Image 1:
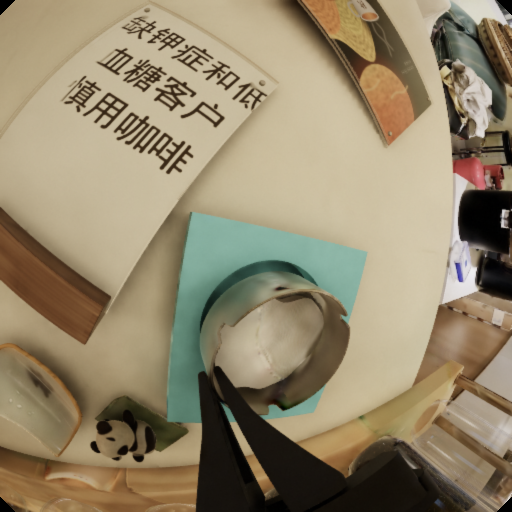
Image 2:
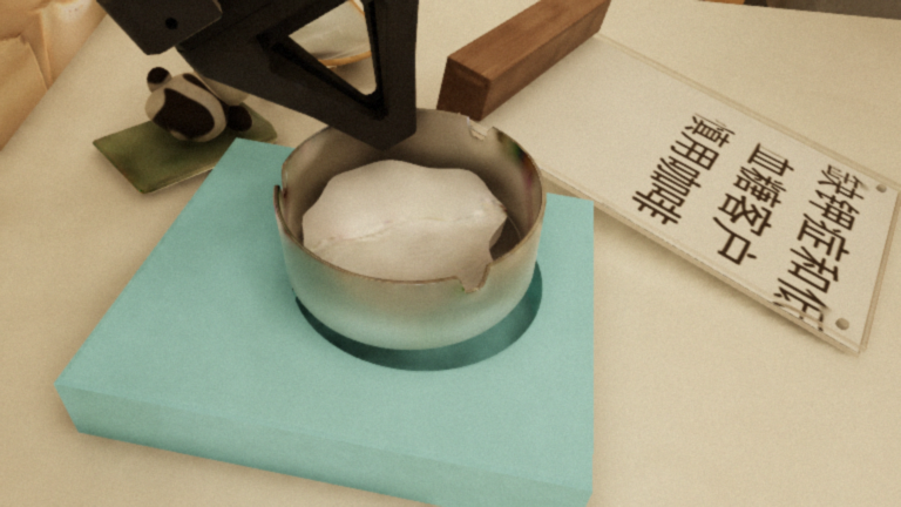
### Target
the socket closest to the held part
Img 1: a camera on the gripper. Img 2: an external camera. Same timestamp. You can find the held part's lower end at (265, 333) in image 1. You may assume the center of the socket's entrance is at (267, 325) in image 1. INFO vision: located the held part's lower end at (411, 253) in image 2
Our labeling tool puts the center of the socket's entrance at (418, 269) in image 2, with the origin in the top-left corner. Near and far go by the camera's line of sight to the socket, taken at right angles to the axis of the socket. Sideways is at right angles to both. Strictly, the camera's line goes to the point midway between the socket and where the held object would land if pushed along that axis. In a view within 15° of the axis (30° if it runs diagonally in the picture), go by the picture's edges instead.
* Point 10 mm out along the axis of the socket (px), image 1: (273, 333)
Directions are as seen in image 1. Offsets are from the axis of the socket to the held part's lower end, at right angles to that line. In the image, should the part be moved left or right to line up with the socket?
Right
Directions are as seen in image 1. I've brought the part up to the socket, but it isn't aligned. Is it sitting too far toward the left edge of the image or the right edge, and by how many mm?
The left edge, 3.8 mm
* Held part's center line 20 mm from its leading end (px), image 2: (411, 208)
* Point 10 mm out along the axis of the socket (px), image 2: (420, 248)
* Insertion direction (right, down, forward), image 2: [-0.10, 0.73, 0.68]
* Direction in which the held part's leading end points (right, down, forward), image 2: [-0.04, 0.70, 0.72]
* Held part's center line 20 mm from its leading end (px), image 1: (280, 351)
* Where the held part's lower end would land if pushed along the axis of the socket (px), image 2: (411, 263)
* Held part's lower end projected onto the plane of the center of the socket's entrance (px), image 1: (263, 330)
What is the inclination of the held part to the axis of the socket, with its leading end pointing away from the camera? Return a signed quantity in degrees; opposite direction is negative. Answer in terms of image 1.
-5
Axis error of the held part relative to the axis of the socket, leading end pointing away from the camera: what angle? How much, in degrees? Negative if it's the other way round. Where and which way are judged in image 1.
-5
